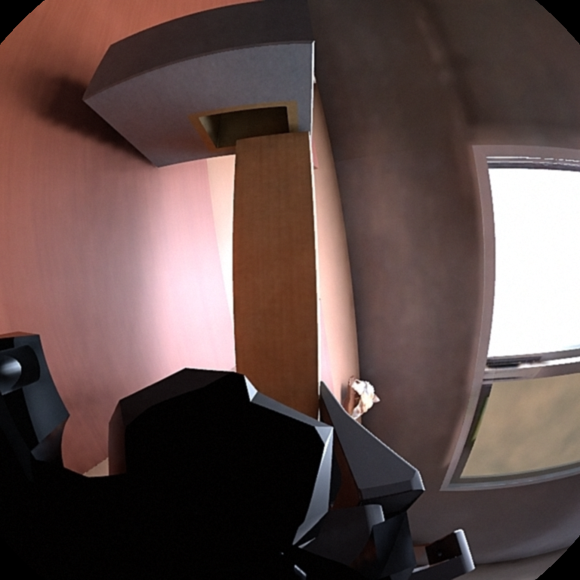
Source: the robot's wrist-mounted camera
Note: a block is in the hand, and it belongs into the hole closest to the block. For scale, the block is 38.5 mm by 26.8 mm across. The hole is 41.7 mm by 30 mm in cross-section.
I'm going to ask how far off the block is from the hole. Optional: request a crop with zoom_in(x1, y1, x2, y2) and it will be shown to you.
zoom_in(140, 70, 490, 420)
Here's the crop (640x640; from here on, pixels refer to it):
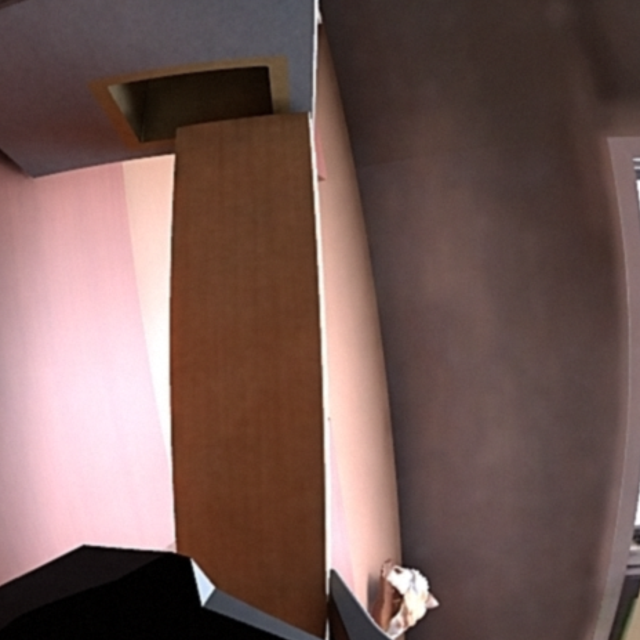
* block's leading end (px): (249, 141)
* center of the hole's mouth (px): (196, 106)
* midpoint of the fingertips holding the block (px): (255, 585)
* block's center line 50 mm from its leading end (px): (251, 295)
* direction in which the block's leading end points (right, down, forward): [-0.03, -1.00, 0.03]
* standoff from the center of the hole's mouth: 1.3 mm
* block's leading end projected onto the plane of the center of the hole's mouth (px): (249, 137)
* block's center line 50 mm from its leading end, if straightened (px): (251, 294)
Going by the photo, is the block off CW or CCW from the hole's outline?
It's off 4.6° CCW.
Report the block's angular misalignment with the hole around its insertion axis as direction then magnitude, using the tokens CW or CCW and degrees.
CCW 4.6
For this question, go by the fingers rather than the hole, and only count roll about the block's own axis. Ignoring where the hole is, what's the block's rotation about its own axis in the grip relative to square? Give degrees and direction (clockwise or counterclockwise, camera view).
7.9° counterclockwise
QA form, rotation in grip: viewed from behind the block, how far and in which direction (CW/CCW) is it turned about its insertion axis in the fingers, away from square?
7.9° CCW
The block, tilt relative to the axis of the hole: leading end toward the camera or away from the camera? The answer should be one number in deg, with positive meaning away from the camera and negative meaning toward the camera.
-0.4
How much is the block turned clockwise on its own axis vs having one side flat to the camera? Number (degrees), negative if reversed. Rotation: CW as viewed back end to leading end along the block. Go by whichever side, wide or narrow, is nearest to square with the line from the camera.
-10.1
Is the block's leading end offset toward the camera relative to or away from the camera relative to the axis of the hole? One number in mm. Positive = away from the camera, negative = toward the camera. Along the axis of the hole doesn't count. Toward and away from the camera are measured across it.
+16.3
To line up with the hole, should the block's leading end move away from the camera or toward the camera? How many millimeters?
toward, 16.3 mm
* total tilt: 0.4°
